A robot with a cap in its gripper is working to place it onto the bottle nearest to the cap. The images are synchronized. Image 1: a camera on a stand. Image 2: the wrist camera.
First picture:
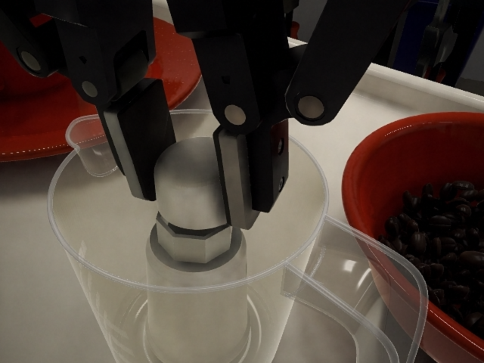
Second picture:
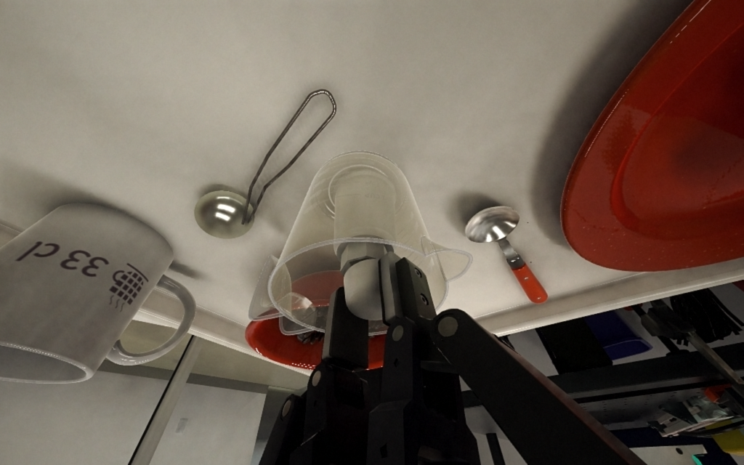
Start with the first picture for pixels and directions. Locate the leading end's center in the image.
(203, 194)

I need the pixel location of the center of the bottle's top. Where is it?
(195, 211)

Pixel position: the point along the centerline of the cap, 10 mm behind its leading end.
(199, 172)

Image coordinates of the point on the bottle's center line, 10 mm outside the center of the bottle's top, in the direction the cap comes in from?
(194, 188)

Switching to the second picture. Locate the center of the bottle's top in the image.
(365, 271)

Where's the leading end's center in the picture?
(374, 280)

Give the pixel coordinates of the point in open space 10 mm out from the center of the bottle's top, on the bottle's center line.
(365, 288)

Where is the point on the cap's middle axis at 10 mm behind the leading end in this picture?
(375, 296)

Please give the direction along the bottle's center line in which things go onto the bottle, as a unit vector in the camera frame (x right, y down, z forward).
[-0.03, -0.70, 0.71]

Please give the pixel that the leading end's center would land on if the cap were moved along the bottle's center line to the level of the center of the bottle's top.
(373, 276)

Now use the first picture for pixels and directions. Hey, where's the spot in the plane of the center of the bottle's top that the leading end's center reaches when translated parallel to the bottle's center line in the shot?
(203, 200)

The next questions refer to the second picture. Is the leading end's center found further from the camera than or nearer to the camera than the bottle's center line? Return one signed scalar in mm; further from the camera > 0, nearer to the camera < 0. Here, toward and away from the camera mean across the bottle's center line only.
4.3

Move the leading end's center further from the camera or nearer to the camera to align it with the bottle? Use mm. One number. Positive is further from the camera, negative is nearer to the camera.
-4.3

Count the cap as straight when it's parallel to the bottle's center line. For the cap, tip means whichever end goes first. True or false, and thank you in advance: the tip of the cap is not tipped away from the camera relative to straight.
False

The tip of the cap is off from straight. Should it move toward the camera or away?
toward
